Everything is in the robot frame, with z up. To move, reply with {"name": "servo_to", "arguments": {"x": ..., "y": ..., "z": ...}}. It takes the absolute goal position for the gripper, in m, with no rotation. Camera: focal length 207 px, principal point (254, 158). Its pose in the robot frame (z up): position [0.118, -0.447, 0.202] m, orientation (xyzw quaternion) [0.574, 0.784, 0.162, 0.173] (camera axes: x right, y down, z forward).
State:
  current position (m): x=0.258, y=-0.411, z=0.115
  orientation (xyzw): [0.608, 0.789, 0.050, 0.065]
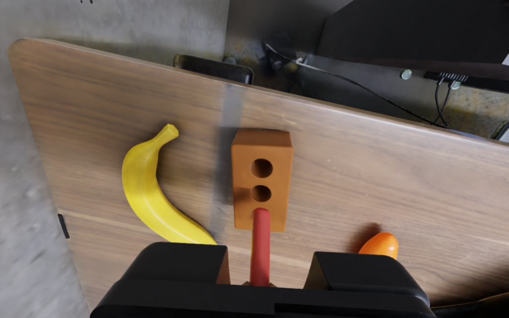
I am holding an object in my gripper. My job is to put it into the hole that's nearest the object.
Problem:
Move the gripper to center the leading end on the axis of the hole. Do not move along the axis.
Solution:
{"name": "servo_to", "arguments": {"x": 0.258, "y": -0.413, "z": 0.115}}

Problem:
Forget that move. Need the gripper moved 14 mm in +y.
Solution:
{"name": "servo_to", "arguments": {"x": 0.258, "y": -0.397, "z": 0.115}}
